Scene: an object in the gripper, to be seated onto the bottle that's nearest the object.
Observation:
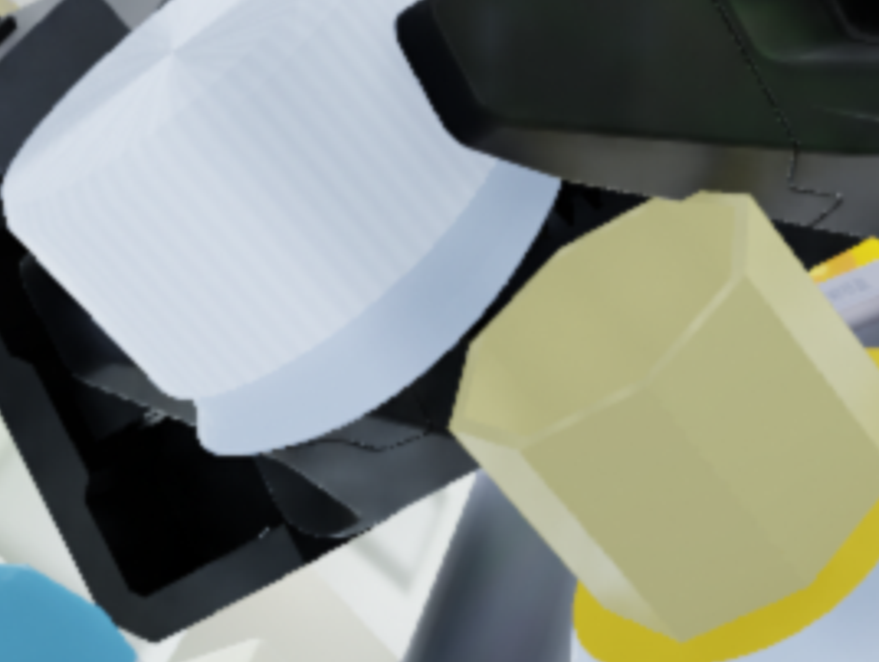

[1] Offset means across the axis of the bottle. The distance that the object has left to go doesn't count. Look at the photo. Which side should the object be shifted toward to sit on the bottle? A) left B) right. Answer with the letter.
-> B

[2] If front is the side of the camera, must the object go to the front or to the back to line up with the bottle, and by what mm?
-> To the front, 6.0 mm.
